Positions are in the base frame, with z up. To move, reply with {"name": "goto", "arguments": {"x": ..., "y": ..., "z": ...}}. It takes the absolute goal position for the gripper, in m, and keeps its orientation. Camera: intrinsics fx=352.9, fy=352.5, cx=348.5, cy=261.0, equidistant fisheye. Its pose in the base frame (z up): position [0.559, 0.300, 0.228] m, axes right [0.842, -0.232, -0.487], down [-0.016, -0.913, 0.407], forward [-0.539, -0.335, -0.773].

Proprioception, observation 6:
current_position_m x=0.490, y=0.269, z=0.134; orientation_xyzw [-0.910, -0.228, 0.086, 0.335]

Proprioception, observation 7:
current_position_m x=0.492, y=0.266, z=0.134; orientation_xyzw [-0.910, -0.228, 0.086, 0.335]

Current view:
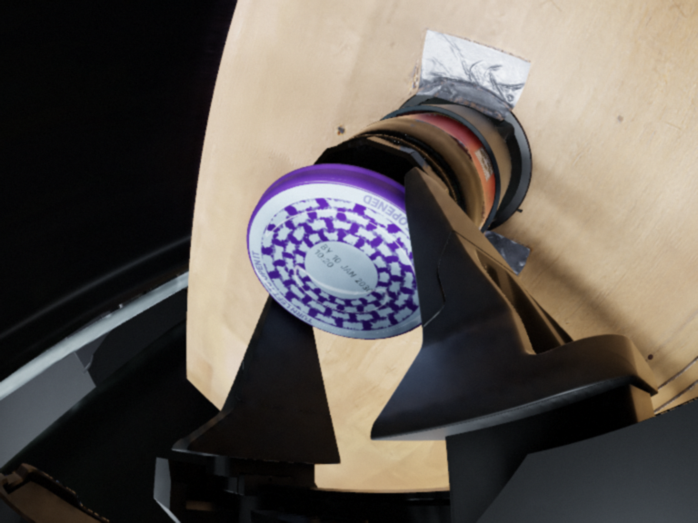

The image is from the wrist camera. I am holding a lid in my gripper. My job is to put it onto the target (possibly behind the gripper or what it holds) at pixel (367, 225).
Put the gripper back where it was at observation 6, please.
{"name": "goto", "arguments": {"x": 0.490, "y": 0.269, "z": 0.134}}
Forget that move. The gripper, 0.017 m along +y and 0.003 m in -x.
{"name": "goto", "arguments": {"x": 0.489, "y": 0.283, "z": 0.134}}
